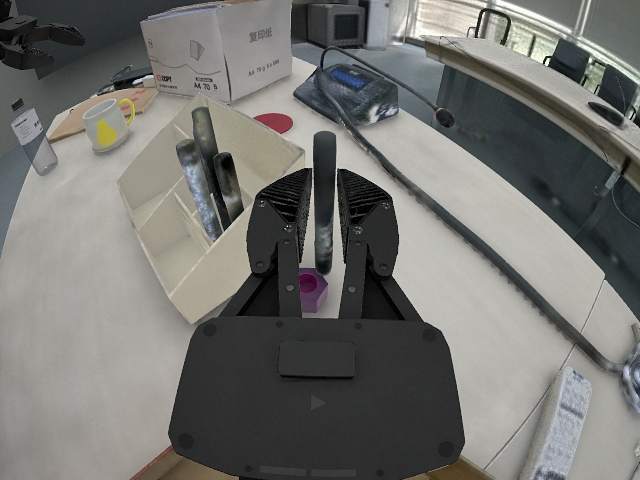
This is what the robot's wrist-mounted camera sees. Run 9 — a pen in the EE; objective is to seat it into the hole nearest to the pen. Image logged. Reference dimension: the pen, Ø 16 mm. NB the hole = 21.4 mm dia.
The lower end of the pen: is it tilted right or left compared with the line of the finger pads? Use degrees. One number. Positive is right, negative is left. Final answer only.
0
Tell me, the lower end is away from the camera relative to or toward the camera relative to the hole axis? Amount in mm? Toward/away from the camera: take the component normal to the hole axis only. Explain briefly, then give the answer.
Lower end at (323, 270), hole at (306, 283)
Gap along the axis ≈ 5.0 mm
Pushed straight in, it lands at (323, 273)
Its miss has a component of 10.3 px away from the camera
Scale that way ≈ 0.89 px/mm
Offset = 10.3 / 0.89 = 11.6 mm
So: away, 11.6 mm
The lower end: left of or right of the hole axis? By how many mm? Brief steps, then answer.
Lower end at (323, 270), hole at (306, 283)
Gap along the axis ≈ 5.0 mm
Pushed straight in, it lands at (323, 273)
Its miss has a component of 17.0 px right
Scale that way ≈ 1.05 px/mm
Offset = 17.0 / 1.05 = 16.2 mm
So: right, 16.2 mm
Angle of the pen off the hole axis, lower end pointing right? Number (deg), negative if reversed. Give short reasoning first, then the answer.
Lower end at (323, 270)
50 mm back along its center line: (323, 235)
If it were straight, that would be at (325, 235)
The difference has a component of 1.2 px left
At about 1.23 px/mm, that's 1.2 / 1.23 = 1.0 mm
Its top leans asin(1.0 / 50) = 1° that way, so its lower end points right
So: 1
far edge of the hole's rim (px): (306, 273)
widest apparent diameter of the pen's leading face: 15 px
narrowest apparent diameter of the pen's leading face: 12 px
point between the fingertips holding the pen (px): (324, 173)
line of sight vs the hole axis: 31°
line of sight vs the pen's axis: 34°
